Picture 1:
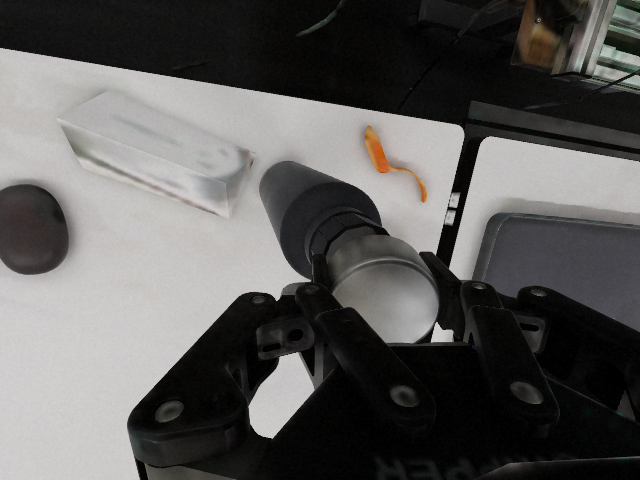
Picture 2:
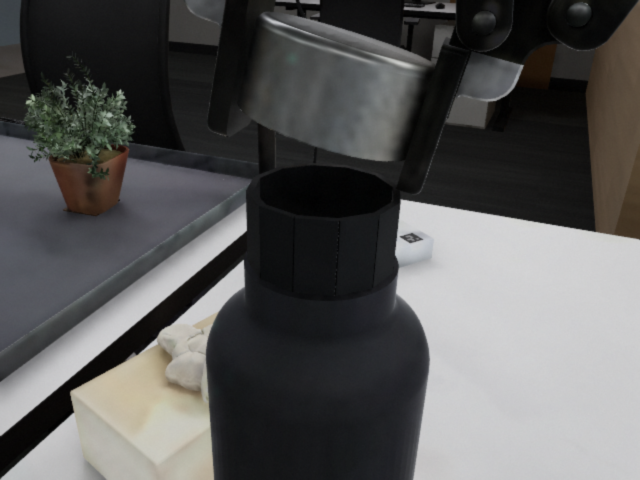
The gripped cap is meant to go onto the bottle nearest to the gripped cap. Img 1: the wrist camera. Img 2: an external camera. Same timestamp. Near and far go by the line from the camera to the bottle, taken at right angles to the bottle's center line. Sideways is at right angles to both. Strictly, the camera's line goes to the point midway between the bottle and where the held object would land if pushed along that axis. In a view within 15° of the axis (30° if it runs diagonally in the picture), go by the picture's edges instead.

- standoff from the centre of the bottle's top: 16.8 mm
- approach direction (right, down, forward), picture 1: [-0.24, -0.29, 0.93]
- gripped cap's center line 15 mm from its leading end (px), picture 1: (379, 298)
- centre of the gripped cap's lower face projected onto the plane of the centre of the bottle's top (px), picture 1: (361, 269)
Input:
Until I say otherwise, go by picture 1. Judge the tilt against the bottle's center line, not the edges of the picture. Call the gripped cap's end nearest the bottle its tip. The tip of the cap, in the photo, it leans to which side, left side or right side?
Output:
right
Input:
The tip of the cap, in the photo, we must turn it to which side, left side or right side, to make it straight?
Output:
left
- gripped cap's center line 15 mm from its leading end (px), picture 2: (342, 72)
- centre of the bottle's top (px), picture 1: (360, 262)
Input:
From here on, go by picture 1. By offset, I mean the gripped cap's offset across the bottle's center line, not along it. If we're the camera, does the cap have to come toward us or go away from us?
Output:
toward us
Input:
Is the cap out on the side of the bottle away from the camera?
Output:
Yes
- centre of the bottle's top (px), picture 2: (324, 188)
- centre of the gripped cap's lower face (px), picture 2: (326, 126)
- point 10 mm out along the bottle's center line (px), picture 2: (325, 154)
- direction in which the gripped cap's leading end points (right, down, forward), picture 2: [-0.28, 0.88, 0.40]
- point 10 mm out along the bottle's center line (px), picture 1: (367, 269)
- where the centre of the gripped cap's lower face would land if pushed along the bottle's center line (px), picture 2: (324, 183)
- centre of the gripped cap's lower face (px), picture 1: (374, 281)
